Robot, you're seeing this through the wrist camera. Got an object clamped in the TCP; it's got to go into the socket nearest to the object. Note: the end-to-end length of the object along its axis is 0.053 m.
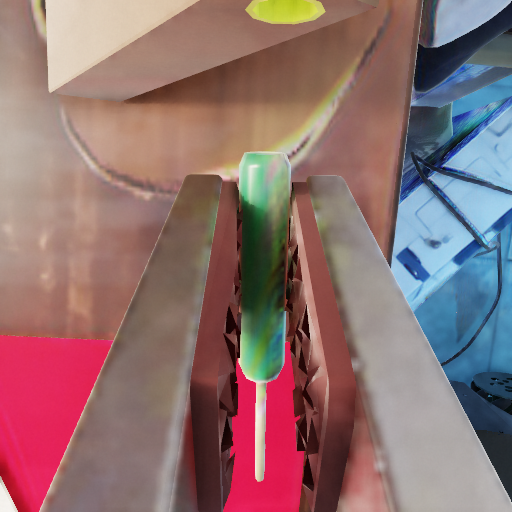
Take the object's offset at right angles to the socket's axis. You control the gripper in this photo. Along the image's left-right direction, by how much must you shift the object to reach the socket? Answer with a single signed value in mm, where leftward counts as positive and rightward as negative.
-2.1 mm

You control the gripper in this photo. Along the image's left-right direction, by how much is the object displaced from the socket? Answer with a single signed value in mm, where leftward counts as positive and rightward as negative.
+2.1 mm

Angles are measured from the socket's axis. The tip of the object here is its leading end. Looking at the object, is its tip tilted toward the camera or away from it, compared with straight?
toward

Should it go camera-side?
No.

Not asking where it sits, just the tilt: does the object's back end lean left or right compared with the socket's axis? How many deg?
0.7° right
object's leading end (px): [265, 153]
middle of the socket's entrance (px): [285, 10]
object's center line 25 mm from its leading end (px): [262, 324]
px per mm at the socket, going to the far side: 2.8
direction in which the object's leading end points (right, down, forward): [0.01, -0.96, -0.29]

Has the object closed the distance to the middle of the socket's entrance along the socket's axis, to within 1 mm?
no
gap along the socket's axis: 18.6 mm
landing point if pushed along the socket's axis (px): [269, 4]
